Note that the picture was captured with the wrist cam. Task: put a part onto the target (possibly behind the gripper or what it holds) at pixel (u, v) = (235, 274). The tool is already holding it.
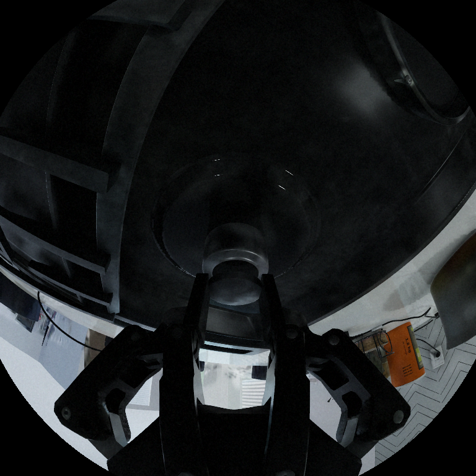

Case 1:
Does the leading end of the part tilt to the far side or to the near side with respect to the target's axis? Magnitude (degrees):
Near side, 1 degree
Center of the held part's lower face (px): x=234, y=286
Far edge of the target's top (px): x=235, y=287
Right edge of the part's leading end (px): x=262, y=286
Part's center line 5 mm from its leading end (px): x=234, y=293
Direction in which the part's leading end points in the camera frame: [0.01, -0.70, 0.72]
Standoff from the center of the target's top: 9 mm
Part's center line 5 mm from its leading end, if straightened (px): x=234, y=293
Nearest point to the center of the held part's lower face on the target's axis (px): x=235, y=286
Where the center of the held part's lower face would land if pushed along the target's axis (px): x=234, y=274
